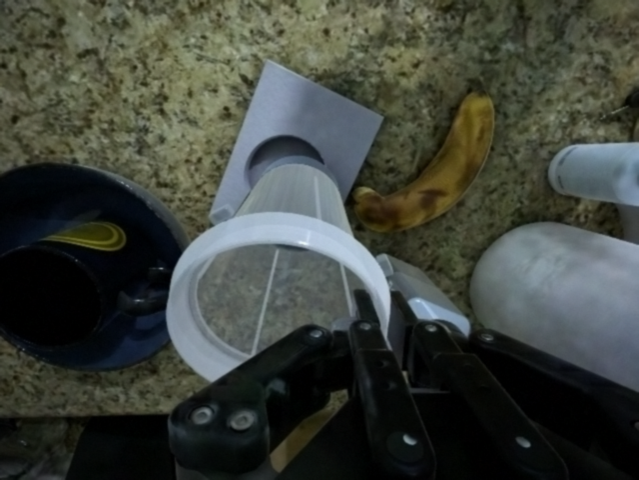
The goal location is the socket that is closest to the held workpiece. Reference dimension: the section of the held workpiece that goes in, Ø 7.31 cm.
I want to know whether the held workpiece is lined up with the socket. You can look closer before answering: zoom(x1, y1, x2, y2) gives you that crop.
zoom(170, 60, 510, 400)
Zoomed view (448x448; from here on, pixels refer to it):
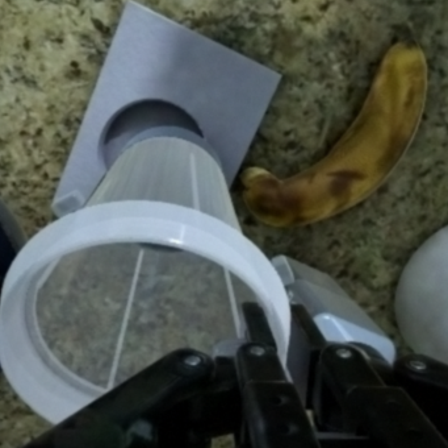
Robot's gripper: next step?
Tilt the held workpiece's tail end 2 degrees right and 16 degrees toward the top of the picture, pivoting on its leading end. Shift the held workpiece 11.1 mm left and 13.2 mm toward the top of the picture. Then guide it straight in.
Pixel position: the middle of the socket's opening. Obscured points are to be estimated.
(153, 156)
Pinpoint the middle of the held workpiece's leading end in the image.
(169, 178)
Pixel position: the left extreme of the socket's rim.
(97, 156)
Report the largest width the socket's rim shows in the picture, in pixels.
113 px
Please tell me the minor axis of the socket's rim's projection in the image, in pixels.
110 px
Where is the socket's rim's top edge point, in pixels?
(151, 98)
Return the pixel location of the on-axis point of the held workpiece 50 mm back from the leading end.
(164, 213)
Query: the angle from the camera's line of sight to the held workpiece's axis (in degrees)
23 degrees
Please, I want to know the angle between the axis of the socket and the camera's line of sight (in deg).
5 degrees
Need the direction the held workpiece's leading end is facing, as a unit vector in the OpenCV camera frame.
[0.00, -0.50, 0.87]
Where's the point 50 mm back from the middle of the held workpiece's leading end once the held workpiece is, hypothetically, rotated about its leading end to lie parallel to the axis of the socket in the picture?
(167, 190)
